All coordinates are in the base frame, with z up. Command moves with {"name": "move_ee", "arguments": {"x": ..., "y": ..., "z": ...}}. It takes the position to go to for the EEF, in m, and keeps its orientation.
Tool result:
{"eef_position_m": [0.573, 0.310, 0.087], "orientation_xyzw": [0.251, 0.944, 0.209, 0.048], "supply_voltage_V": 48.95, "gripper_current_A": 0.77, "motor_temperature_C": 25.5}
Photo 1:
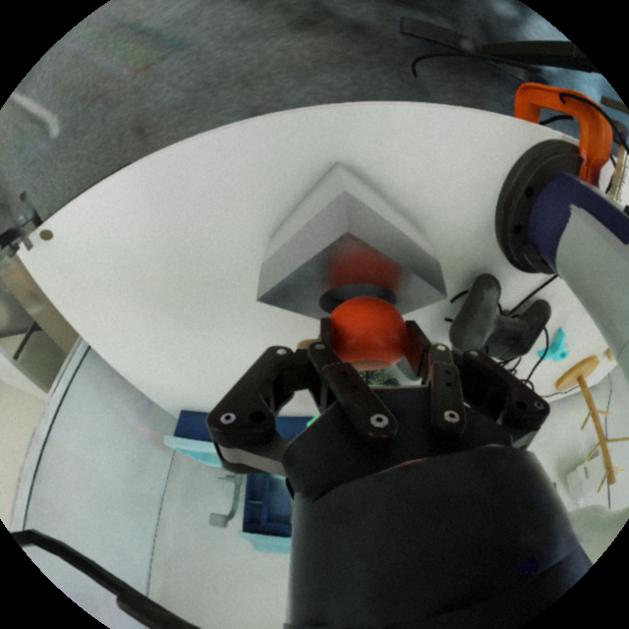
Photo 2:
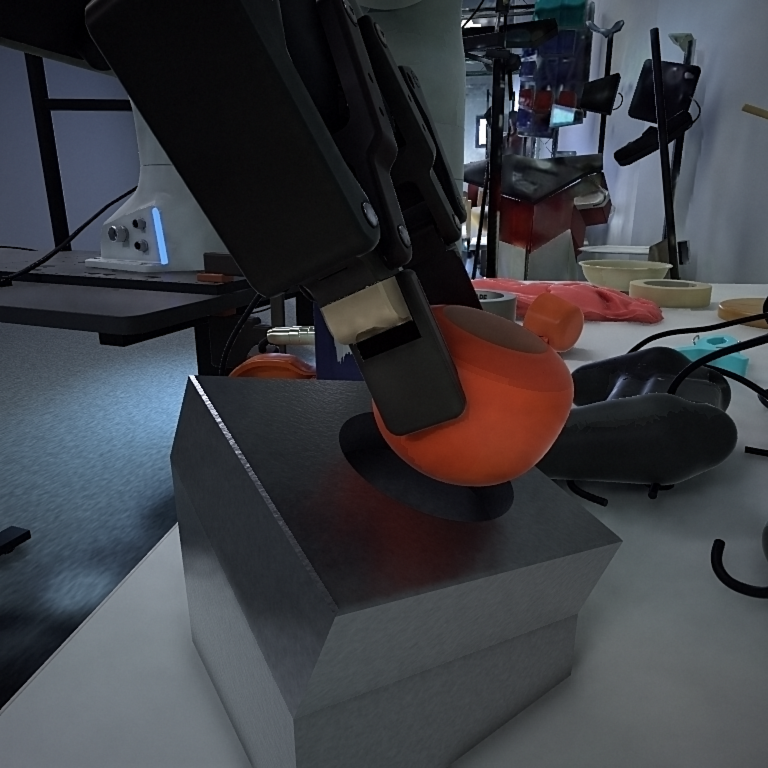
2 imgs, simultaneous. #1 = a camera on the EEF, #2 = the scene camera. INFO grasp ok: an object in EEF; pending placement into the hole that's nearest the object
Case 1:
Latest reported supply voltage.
48.95 V
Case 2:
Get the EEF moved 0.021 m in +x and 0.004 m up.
{"name": "move_ee", "arguments": {"x": 0.594, "y": 0.310, "z": 0.091}}
